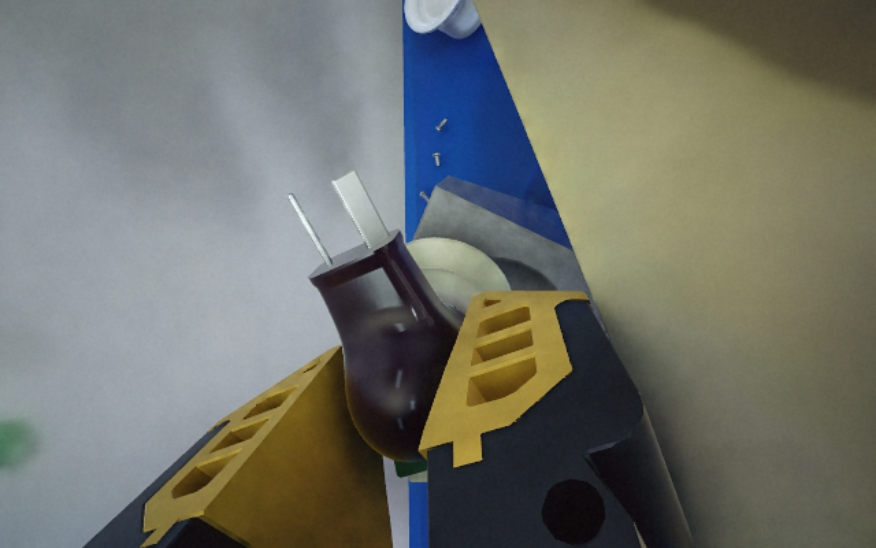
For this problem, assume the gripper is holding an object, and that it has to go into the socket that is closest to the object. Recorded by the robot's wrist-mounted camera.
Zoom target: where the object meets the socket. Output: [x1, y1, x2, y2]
[240, 98, 690, 548]
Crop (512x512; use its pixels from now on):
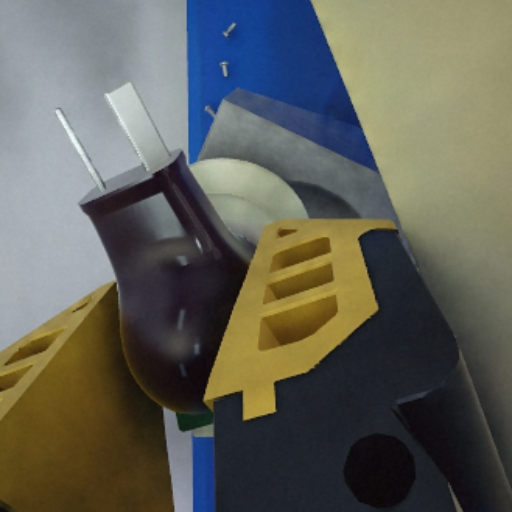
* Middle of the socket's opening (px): (288, 261)
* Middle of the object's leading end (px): (226, 238)
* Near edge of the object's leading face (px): (250, 161)
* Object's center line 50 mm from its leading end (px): (197, 352)
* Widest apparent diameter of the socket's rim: 171 px
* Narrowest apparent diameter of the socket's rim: 152 px
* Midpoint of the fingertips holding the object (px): (207, 273)
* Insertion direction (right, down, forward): [0.20, -0.33, 0.92]
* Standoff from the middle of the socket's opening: 4 mm
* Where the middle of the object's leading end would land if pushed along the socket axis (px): (229, 232)

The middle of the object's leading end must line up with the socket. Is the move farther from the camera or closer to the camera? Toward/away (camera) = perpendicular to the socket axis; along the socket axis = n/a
Farther

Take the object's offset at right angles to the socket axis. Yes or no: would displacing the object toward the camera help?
No

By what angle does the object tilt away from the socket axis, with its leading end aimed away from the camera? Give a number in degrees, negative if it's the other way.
-1

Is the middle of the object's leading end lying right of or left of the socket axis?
Left

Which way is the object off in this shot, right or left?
It's off to the left.
